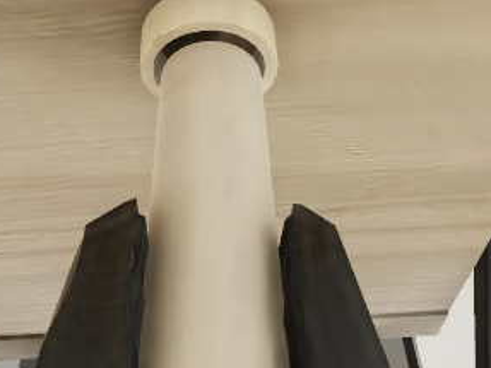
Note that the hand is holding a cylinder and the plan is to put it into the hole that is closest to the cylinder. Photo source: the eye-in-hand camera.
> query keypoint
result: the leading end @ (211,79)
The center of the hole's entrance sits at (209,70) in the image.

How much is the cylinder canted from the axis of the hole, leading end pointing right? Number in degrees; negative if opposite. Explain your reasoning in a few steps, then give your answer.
Leading end at (211,79)
50 mm back along its center line: (212,226)
If it were straight, that would be at (216,241)
The difference has a component of 3.4 px left
At about 4.33 px/mm, that's 3.4 / 4.33 = 0.8 mm
Its tail end leans asin(0.8 / 50) = 1° that way, so its leading end points right
So: 1

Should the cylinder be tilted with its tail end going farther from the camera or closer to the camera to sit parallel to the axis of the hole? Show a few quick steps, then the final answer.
Leading end at (211,79)
50 mm back along its center line: (212,226)
If it were straight, that would be at (216,241)
The difference has a component of 13.4 px closer to the camera
At about 2.04 px/mm, that's 13.4 / 2.04 = 6.6 mm
Its tail end leans asin(6.6 / 50) = 8° that way, so its leading end points farther from the camera
So: Farther

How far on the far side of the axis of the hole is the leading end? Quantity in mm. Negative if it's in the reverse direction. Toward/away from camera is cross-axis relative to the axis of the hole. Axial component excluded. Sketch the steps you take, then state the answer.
Leading end at (211,79), hole at (209,70)
Gap along the axis ≈ 3.4 mm
Pushed straight in, it lands at (210,70)
Its miss has a component of 0.5 px farther from the camera
Scale that way ≈ 2.24 px/mm
Offset = 0.5 / 2.24 = 0.2 mm
So: 0.2

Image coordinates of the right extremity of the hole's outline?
(264,68)

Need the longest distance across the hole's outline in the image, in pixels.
111 px

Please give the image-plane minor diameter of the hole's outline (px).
73 px

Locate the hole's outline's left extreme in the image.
(153,72)

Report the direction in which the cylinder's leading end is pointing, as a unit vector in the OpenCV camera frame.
[-0.02, -0.62, 0.79]

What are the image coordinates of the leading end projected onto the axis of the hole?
(209,79)
